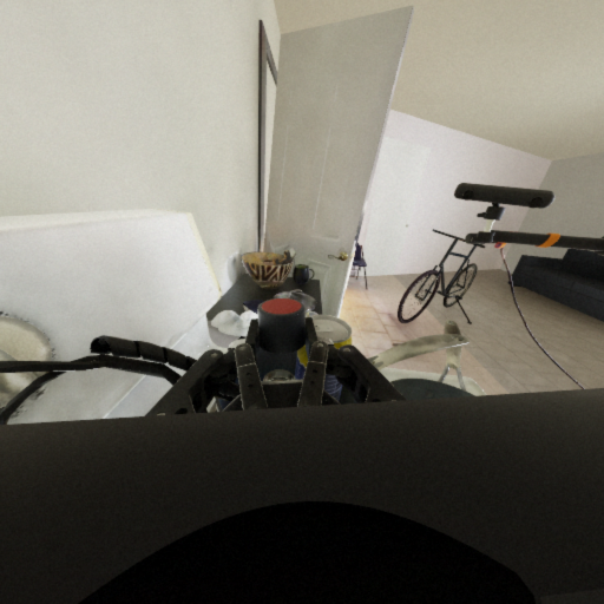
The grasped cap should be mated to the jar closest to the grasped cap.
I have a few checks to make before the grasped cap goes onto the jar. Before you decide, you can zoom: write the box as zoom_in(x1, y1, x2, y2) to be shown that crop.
zoom_in(220, 270, 370, 420)
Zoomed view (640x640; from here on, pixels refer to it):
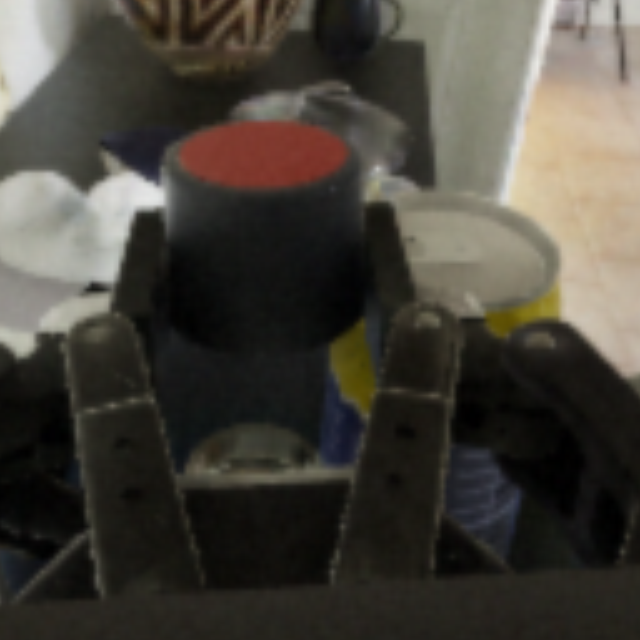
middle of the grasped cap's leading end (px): (266, 297)
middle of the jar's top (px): (255, 473)
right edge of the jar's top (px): (326, 475)
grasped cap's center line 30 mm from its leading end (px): (264, 169)
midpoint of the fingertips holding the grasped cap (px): (266, 241)
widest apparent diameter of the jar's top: 141 px
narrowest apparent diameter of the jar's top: 106 px
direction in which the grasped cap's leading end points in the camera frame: [-0.02, 0.93, 0.37]
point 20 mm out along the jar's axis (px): (260, 406)
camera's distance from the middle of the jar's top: 23.7 cm
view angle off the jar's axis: 45.0°
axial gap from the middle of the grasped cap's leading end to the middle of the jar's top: 48.5 mm
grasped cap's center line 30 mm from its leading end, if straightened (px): (274, 173)
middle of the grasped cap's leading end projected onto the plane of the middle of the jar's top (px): (256, 467)
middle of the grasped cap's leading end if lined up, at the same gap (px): (266, 302)
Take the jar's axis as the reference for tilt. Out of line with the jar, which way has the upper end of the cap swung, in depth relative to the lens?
Away from the lens
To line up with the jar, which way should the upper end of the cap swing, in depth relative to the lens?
Toward the lens
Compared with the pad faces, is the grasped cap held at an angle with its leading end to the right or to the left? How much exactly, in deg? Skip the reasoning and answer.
left, 0.1°
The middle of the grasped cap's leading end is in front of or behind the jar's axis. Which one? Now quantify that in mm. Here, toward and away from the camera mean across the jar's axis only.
behind, 1.8 mm
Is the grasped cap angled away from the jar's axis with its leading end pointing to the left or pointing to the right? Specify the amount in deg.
right, 4.1°
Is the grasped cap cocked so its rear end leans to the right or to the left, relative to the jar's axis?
left
